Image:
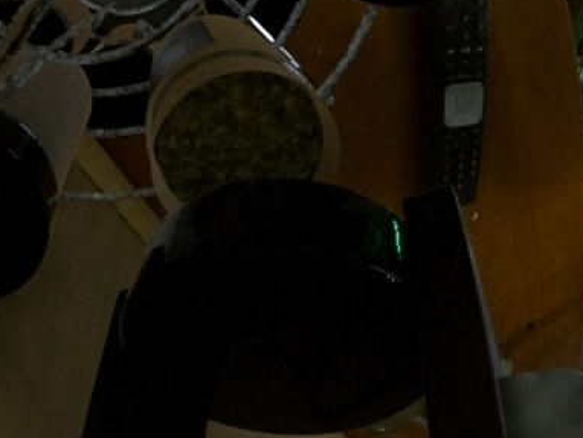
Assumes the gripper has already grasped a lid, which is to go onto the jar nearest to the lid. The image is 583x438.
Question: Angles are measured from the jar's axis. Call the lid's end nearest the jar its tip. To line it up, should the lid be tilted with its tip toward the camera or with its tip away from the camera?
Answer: Tilt it 4° with its tip away from the camera.
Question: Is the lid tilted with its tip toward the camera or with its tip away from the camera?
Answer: It's tilted 4° with its tip toward the camera.
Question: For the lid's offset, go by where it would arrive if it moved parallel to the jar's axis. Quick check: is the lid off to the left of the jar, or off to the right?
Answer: It's off to the left.
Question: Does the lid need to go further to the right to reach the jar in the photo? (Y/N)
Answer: Y
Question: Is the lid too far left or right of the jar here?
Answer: left
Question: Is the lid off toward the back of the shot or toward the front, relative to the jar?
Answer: Toward the back
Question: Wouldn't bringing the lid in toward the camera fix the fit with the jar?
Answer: Yes
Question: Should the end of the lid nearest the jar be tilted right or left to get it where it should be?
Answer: left
